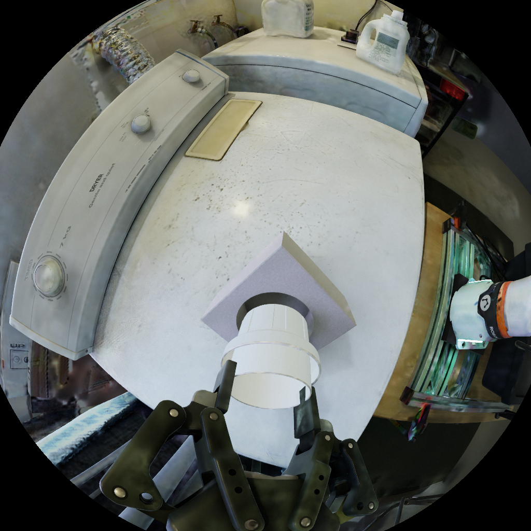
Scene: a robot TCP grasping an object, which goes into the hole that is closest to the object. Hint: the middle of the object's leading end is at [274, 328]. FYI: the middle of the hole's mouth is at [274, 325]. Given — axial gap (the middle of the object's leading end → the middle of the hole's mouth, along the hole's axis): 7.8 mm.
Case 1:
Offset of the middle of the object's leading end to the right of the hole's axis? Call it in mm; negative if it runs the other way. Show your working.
Leading end at [274, 328], hole at [274, 325]
Gap along the axis ≈ 7.8 mm
Pushed straight in, it lands at [275, 323]
Its miss has a component of 0.3 px right
Scale that way ≈ 1.08 px/mm
Offset = 0.3 / 1.08 = 0.3 mm
Answer: 0.3
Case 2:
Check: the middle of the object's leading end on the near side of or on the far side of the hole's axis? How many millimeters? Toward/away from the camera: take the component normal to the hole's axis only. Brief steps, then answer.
Leading end at [274, 328], hole at [274, 325]
Gap along the axis ≈ 7.8 mm
Pushed straight in, it lands at [275, 323]
Its miss has a component of 2.9 px to the near side
Scale that way ≈ 0.83 px/mm
Offset = 2.9 / 0.83 = 3.5 mm
Answer: 3.5 mm to the near side
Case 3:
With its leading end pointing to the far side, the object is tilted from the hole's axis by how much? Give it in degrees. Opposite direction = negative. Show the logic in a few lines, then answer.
Leading end at [274, 328]
50 mm back along its center line: [269, 376]
If it were straight, that would be at [268, 372]
The difference has a component of 3.7 px to the far side
At about 0.81 px/mm, that's 3.7 / 0.81 = 4.6 mm
Its rear end leans asin(4.6 / 50) = 5° that way, so its leading end points to the near side
Answer: -5
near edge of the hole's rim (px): [278, 292]
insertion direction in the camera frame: [0.12, -0.37, 0.92]
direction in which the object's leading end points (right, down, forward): [0.10, -0.46, 0.88]
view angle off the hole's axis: 39 deg
